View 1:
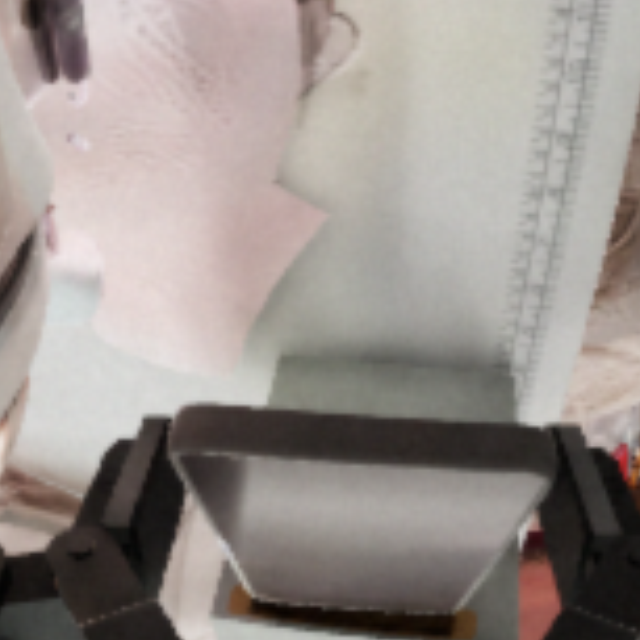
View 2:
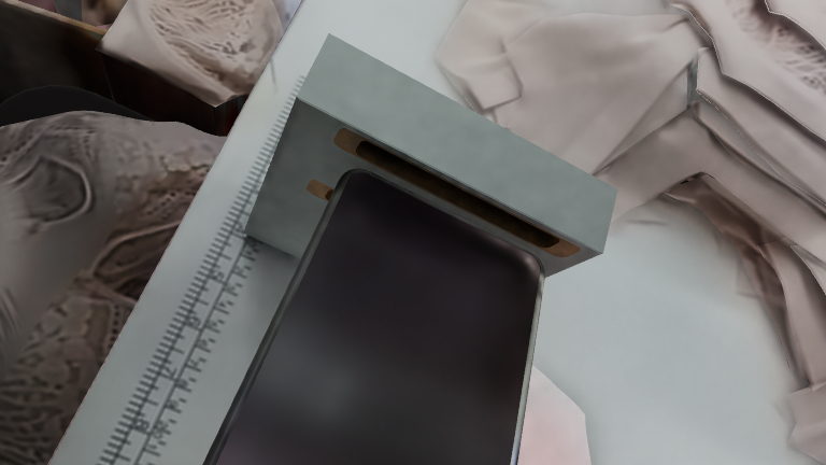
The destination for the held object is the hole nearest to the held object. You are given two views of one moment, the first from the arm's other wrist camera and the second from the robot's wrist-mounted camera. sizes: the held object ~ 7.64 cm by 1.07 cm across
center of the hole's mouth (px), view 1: (351, 614)

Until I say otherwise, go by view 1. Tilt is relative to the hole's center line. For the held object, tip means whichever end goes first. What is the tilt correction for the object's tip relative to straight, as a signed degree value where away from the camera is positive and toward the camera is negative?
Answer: -17°

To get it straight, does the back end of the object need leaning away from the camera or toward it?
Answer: Away from the camera
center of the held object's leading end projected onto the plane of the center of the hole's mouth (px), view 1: (355, 605)
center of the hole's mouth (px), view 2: (459, 197)
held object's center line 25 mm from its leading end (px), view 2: (429, 272)

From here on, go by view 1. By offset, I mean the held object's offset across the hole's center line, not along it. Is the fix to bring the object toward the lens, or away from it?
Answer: Toward the lens, 3.9 mm.
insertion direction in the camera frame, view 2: [0.32, -0.86, 0.40]
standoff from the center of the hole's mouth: 6.9 mm
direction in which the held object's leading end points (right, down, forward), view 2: [0.25, -0.72, 0.65]
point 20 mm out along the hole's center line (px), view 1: (351, 589)
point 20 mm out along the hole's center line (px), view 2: (441, 248)
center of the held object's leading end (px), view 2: (446, 217)
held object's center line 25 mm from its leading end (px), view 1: (356, 583)
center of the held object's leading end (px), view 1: (355, 596)

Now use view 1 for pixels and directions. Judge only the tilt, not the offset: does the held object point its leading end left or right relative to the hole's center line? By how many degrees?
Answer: 0°
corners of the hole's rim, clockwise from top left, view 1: (253, 587), (455, 610), (454, 637), (247, 613)
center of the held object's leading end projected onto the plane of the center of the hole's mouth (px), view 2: (452, 200)

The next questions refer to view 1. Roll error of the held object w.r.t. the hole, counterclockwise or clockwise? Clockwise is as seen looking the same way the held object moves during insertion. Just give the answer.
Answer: counterclockwise

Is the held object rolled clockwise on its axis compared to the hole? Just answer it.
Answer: no

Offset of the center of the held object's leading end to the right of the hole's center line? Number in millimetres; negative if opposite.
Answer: 1.5

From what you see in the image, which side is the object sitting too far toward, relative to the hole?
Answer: The right

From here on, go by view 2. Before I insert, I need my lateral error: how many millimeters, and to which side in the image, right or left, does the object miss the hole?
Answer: 2.0 mm, left

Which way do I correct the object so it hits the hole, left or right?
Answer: right
